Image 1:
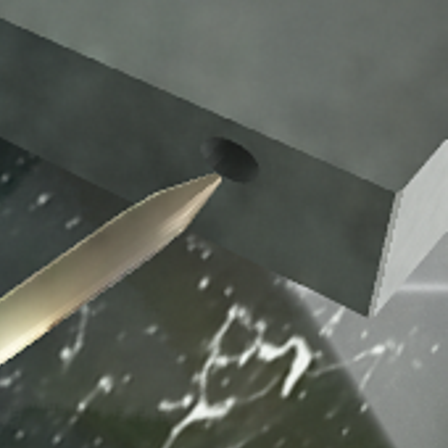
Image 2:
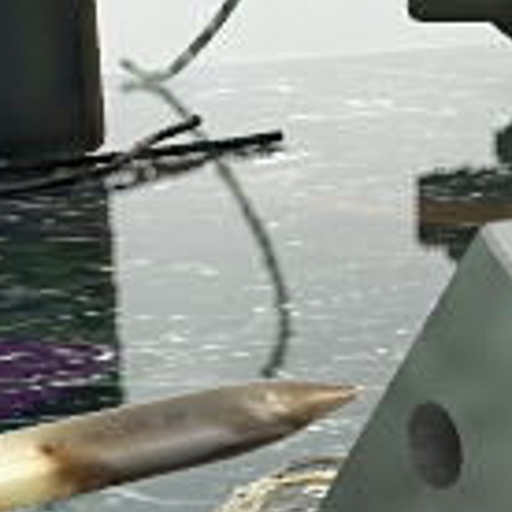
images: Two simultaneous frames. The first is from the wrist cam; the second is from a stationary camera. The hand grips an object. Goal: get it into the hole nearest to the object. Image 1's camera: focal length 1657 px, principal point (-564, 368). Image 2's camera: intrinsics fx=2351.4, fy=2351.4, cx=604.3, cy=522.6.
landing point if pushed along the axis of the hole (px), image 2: (413, 379)
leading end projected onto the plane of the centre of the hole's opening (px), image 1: (250, 139)
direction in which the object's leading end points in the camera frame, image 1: [0.82, -0.55, 0.14]
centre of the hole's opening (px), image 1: (230, 160)
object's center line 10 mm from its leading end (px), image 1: (138, 233)
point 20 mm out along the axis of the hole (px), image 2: (197, 501)
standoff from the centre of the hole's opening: 5.3 mm
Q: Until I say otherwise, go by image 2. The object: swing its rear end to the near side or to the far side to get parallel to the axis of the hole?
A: near side
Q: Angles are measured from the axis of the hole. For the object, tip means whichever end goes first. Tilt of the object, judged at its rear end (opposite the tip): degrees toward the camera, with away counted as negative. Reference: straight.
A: -12°
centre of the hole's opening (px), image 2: (434, 445)
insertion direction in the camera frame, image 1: [0.69, -0.71, 0.16]
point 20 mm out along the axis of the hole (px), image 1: (105, 300)
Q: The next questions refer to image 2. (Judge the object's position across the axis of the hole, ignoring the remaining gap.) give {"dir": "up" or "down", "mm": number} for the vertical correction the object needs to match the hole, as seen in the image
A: {"dir": "down", "mm": 4.9}
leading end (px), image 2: (353, 392)
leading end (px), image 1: (217, 177)
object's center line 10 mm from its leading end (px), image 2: (221, 421)
